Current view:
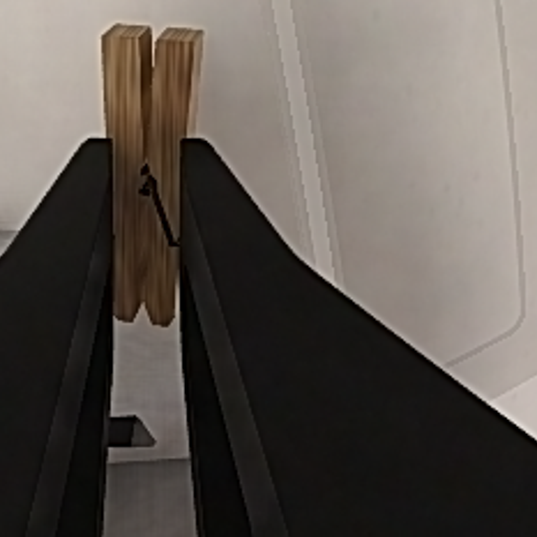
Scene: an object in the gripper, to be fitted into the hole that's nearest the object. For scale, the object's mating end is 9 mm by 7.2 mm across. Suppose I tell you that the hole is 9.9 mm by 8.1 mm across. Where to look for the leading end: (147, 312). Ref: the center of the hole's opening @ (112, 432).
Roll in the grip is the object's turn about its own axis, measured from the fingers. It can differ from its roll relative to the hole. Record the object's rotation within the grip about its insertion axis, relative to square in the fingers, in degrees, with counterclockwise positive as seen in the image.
-13°
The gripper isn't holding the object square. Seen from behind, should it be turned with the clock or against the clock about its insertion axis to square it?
It should be turned against the clock.
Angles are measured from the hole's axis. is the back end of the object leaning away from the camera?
no
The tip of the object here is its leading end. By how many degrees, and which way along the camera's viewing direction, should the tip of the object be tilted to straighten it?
7° toward the camera
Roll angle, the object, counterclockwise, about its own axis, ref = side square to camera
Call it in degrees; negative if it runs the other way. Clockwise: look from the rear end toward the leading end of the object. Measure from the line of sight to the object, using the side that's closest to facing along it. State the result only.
-12
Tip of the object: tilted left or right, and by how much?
Right by 7°
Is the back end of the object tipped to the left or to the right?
left
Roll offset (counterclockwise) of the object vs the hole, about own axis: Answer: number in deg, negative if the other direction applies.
-33
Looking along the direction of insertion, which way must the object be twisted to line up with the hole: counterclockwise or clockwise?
counterclockwise
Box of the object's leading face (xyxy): [110, 296, 183, 328]
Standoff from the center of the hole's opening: 17.4 mm
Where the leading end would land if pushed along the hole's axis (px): (127, 428)
